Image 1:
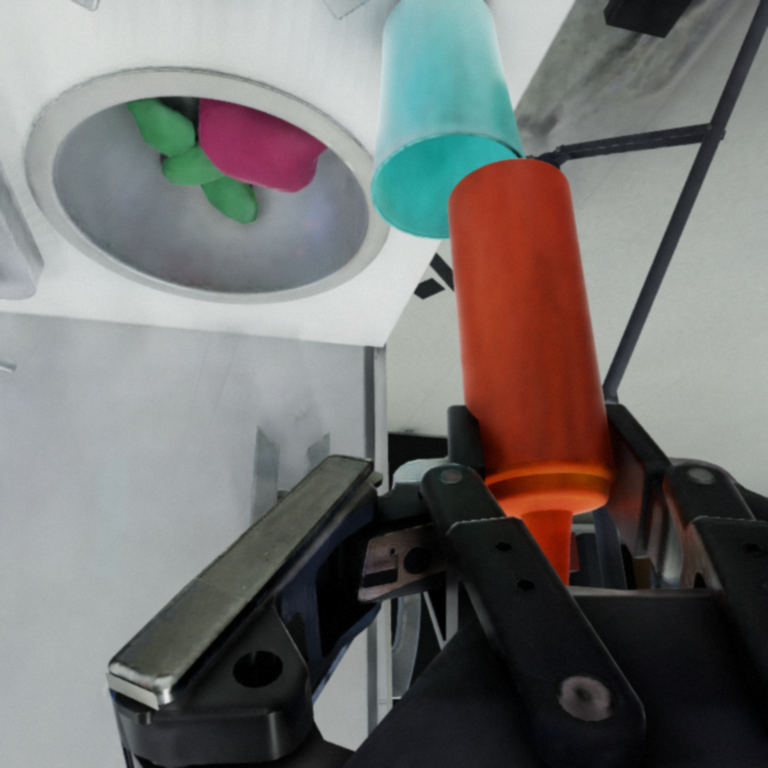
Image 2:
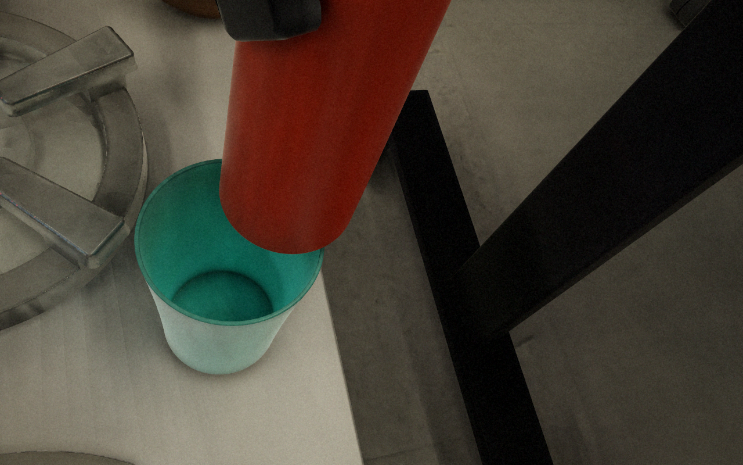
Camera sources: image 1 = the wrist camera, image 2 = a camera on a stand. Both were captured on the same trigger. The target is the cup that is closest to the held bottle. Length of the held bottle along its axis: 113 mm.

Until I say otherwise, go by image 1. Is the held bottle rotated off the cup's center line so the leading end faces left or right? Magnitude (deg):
0°
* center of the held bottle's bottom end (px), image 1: [507, 198]
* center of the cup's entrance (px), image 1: [449, 192]
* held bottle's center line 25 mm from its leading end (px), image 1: [516, 270]
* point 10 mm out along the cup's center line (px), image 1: [451, 219]
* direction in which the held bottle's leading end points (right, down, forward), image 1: [-0.02, -0.92, 0.39]
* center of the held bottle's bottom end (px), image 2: [287, 195]
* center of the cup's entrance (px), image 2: [233, 236]
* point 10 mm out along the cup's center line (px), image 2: [235, 218]
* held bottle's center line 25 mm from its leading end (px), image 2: [303, 141]
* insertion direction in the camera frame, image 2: [-0.25, 0.45, 0.86]
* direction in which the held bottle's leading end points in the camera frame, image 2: [-0.26, 0.45, 0.86]
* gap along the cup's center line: 5.8 mm
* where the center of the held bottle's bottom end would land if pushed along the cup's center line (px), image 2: [284, 206]
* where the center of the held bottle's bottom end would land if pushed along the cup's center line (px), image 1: [505, 183]
